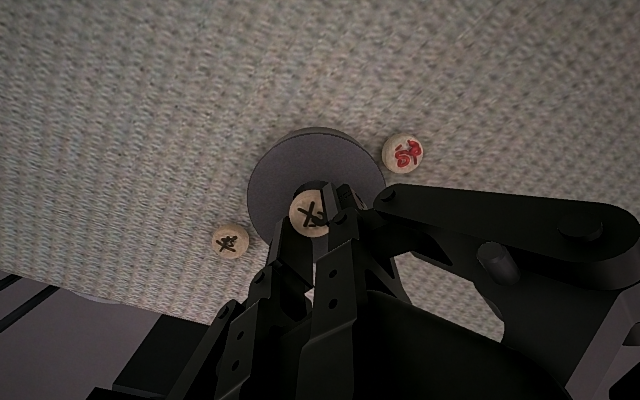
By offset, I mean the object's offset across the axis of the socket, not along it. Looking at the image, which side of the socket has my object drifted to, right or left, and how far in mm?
Left, 2 mm
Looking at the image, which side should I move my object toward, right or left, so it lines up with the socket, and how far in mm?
Right, 2 mm
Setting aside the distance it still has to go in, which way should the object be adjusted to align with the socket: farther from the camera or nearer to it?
Farther
